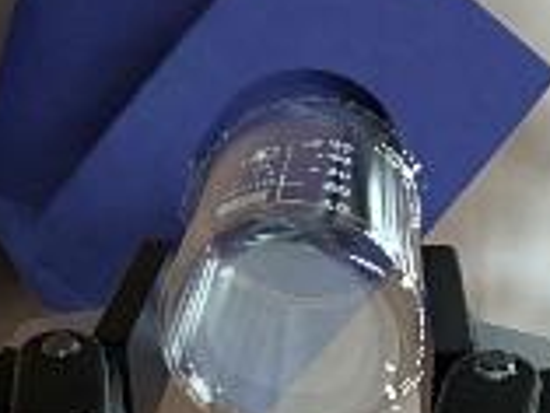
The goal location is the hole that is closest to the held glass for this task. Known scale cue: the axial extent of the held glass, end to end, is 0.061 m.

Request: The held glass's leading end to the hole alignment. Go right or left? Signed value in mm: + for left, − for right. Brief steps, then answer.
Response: Leading end at [303, 203], hole at [295, 165]
Gap along the axis ≈ 33.5 mm
Pushed straight in, it lands at [296, 166]
Its miss has a component of 0.9 px right
Scale that way ≈ 4.05 px/mm
Offset = 0.9 / 4.05 = 0.2 mm
Answer: +0.2
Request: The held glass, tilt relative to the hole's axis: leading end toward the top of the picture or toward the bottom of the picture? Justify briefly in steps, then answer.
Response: Leading end at [303, 203]
50 mm back along its center line: [283, 315]
If it were straight, that would be at [319, 287]
The difference has a component of 27.9 px toward the bottom of the picture
At about 5.61 px/mm, that's 27.9 / 5.61 = 5.0 mm
Its rear end leans asin(5.0 / 50) = 6° that way, so its leading end points toward the top of the picture
Answer: up
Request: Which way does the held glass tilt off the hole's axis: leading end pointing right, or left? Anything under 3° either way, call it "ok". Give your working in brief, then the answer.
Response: Leading end at [303, 203]
50 mm back along its center line: [283, 315]
If it were straight, that would be at [319, 287]
The difference has a component of 36.0 px left
At about 6.19 px/mm, that's 36.0 / 6.19 = 5.8 mm
Its rear end leans asin(5.8 / 50) = 7° that way, so its leading end points right
Answer: right
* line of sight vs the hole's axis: 14°
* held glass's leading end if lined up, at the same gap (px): [302, 203]
